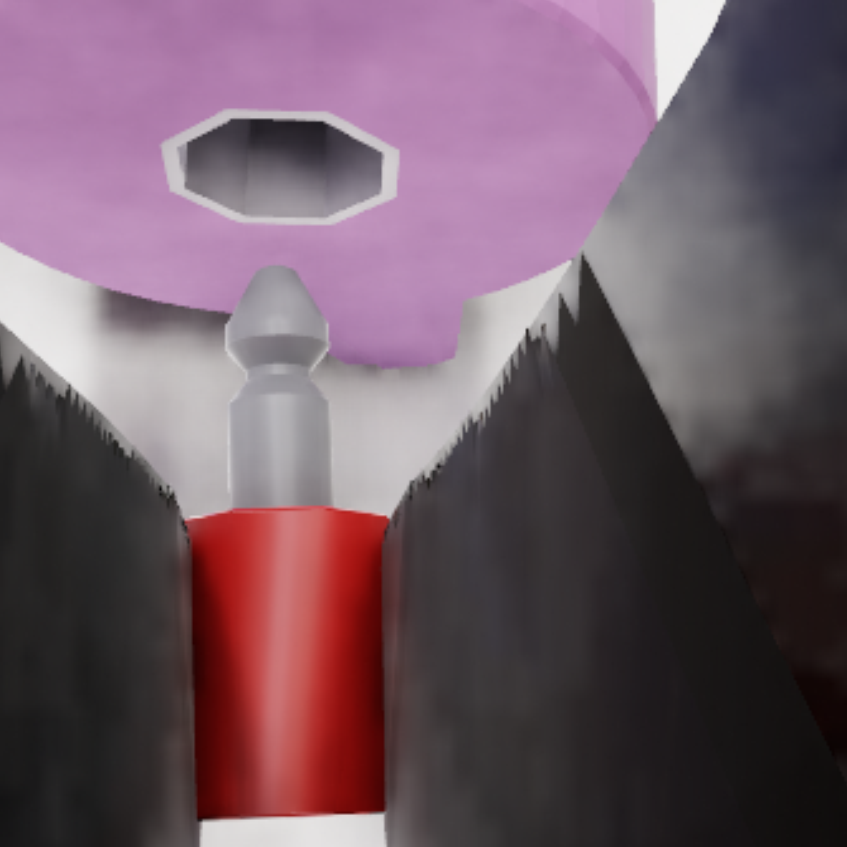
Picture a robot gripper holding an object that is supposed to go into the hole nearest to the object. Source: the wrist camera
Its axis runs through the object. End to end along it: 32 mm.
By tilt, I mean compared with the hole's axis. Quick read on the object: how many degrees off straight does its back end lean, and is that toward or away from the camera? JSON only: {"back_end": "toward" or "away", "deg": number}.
{"back_end": "away", "deg": 7}
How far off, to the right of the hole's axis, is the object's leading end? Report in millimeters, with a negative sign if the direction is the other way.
0
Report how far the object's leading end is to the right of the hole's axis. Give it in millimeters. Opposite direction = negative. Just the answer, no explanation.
0
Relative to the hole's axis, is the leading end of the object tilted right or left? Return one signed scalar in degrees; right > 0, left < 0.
-4
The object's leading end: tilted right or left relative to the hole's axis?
left
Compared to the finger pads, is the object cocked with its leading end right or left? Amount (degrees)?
0 degrees
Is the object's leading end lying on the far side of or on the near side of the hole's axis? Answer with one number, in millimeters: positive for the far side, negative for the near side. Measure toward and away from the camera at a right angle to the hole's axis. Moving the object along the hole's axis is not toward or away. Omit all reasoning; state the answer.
-4
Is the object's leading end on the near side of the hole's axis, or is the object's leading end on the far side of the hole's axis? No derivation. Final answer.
near side
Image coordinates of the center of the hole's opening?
[281, 171]
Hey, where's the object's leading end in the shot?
[275, 269]
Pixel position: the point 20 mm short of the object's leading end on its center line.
[284, 609]
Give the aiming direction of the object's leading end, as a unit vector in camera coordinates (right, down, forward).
[-0.03, -0.98, 0.18]
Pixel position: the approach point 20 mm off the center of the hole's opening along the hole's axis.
[268, 476]
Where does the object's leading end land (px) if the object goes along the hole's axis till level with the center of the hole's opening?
[281, 140]
